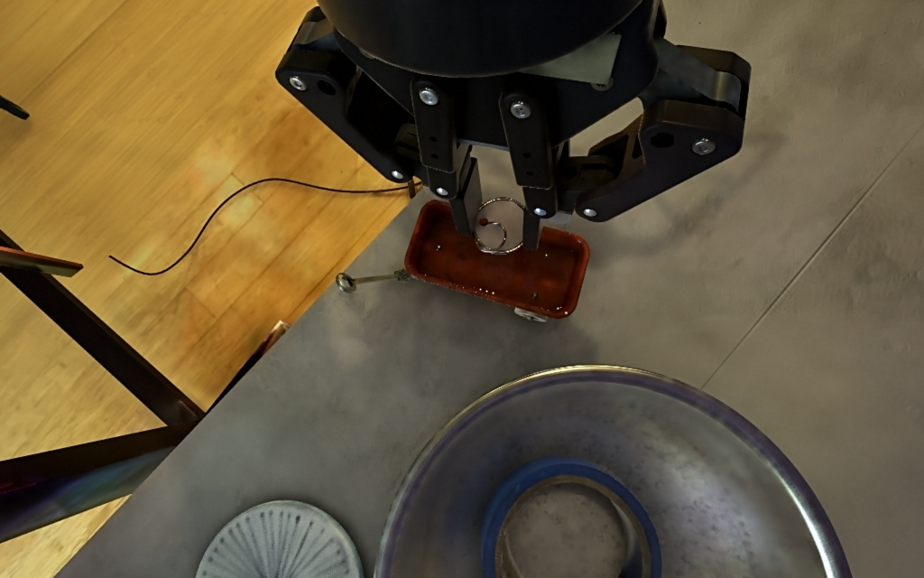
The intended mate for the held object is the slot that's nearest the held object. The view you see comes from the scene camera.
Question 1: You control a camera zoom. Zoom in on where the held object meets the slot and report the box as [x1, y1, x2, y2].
[320, 70, 620, 370]
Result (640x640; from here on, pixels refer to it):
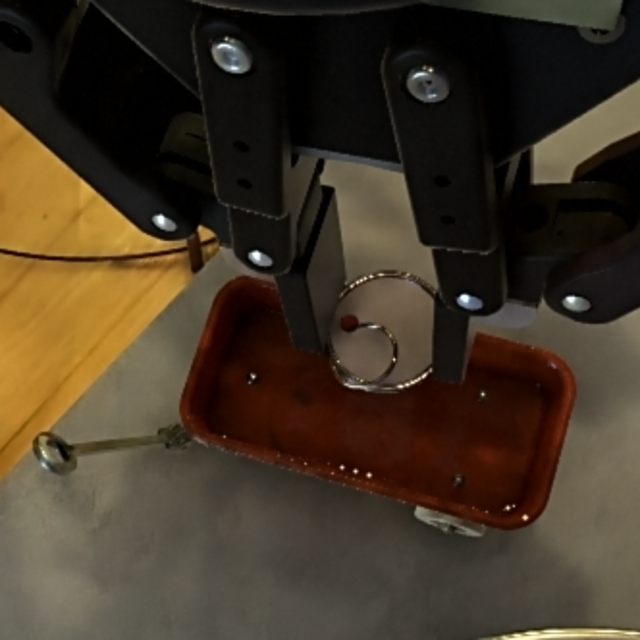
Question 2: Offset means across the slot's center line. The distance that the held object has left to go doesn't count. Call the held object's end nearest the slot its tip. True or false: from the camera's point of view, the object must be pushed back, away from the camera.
False
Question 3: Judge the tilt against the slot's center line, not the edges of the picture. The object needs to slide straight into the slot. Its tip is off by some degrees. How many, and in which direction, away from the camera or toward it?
7 degrees, toward the camera.
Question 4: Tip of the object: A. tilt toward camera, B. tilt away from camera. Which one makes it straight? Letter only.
B
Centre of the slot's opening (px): (375,396)
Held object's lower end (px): (383,334)
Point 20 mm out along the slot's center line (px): (375,375)
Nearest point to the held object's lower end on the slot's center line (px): (376,366)
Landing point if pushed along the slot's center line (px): (381,367)
